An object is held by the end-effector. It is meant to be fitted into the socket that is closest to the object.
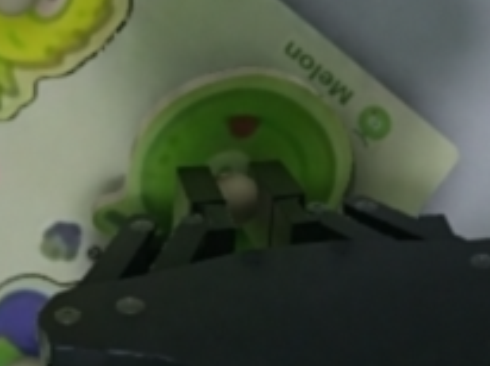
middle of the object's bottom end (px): (220, 188)
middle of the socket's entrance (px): (234, 191)
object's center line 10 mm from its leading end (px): (229, 212)
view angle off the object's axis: 36.6 degrees
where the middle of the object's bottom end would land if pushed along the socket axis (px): (218, 184)

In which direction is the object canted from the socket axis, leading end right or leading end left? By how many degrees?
left, 9.1 degrees

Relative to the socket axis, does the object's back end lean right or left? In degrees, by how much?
right, 9.1 degrees

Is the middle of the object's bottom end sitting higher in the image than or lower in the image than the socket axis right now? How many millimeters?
higher, 1.8 mm

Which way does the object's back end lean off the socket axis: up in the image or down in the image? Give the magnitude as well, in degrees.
down, 31.5 degrees

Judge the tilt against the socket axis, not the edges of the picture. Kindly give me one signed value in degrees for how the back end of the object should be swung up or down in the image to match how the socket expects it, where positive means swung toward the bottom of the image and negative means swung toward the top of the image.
-31.5°
